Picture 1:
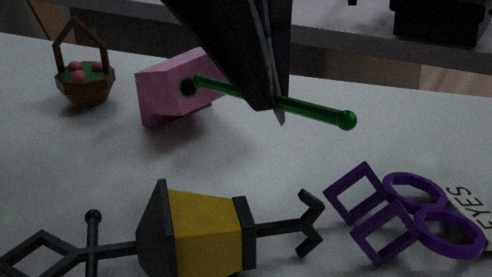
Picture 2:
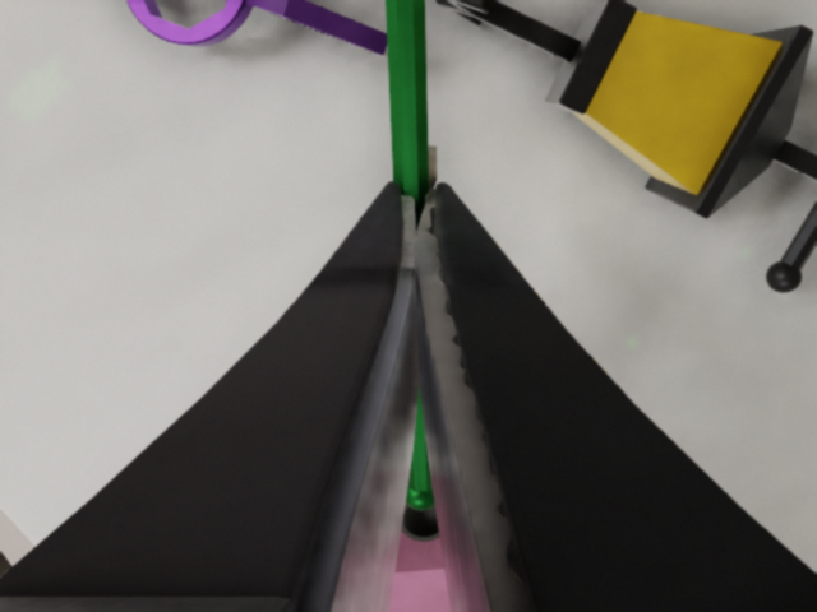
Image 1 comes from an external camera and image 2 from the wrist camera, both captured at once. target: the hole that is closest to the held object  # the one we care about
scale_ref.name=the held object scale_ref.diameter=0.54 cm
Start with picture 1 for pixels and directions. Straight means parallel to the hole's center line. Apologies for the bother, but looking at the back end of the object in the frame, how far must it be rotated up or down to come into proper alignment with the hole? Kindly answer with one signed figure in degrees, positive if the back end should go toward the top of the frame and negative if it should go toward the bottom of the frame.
+9°
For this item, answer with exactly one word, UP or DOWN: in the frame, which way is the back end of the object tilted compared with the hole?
DOWN
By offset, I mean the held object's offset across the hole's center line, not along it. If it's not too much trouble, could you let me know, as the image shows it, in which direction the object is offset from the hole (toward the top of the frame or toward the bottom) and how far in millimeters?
Toward the top of the frame, 2.7 mm
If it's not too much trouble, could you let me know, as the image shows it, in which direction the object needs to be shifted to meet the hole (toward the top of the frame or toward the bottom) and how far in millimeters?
Toward the bottom of the frame, 2.7 mm
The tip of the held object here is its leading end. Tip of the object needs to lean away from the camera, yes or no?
Yes
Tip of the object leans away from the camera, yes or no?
No
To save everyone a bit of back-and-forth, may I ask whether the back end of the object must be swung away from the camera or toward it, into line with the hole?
Toward
